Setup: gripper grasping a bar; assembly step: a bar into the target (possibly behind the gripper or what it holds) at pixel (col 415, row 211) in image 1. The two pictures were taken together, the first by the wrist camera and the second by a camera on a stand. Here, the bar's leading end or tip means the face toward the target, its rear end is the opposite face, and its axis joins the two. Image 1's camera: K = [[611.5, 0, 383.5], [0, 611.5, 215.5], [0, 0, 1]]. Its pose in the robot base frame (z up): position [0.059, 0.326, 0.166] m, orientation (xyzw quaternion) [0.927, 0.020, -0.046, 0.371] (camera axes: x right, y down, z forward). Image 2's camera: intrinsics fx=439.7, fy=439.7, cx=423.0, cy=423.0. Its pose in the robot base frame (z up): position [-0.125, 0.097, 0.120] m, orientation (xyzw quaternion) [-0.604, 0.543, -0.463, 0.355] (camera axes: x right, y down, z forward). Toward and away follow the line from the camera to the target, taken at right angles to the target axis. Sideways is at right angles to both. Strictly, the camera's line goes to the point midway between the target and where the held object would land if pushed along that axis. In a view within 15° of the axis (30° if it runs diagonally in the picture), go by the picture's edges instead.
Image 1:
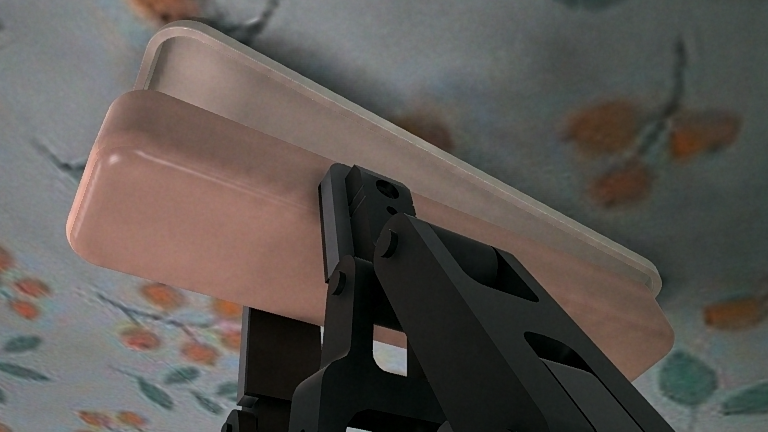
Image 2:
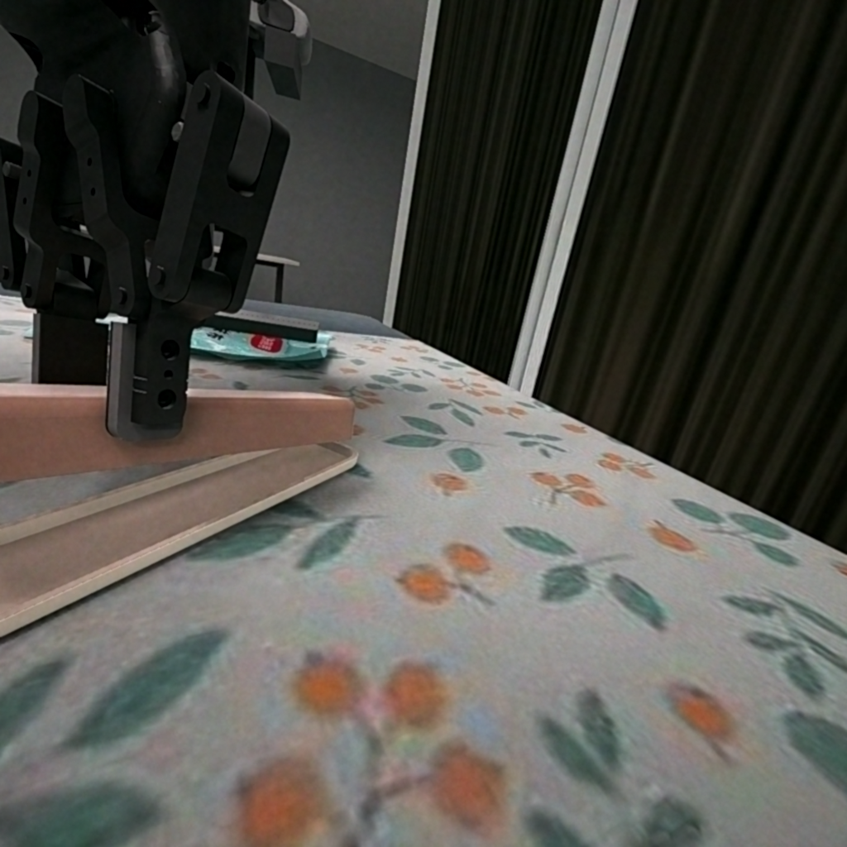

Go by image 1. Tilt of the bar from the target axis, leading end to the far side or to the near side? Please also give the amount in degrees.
3 degrees to the far side
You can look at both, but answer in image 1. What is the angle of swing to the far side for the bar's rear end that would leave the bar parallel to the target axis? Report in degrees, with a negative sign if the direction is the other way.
3
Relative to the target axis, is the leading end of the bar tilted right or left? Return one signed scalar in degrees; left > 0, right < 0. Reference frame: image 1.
13
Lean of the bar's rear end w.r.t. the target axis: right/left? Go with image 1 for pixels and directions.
right
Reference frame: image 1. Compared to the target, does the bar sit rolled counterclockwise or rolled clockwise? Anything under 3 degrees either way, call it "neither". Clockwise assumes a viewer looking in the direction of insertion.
neither
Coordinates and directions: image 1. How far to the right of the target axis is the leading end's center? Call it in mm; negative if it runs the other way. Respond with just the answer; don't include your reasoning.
0.1
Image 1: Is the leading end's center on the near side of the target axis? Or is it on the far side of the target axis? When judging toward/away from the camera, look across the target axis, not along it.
near side
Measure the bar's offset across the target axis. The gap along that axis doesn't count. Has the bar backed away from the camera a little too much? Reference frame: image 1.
No
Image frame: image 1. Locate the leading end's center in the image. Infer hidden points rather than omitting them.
(411, 252)
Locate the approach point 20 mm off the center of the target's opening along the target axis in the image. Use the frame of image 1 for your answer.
(411, 252)
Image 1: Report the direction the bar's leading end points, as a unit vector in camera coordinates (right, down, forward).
[-0.12, -0.65, 0.75]
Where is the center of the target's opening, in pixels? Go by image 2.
(195, 493)
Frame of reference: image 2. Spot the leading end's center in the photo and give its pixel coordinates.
(189, 446)
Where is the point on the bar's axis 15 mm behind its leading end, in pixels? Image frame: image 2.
(191, 412)
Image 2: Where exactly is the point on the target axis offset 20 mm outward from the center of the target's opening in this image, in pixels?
(195, 453)
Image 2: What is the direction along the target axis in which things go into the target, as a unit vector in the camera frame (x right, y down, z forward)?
[-0.17, 0.93, 0.32]
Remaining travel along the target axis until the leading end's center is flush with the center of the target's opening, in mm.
22.7 mm
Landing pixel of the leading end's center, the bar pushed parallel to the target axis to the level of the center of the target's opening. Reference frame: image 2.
(189, 492)
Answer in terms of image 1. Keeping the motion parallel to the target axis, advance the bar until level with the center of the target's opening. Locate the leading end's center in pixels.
(415, 205)
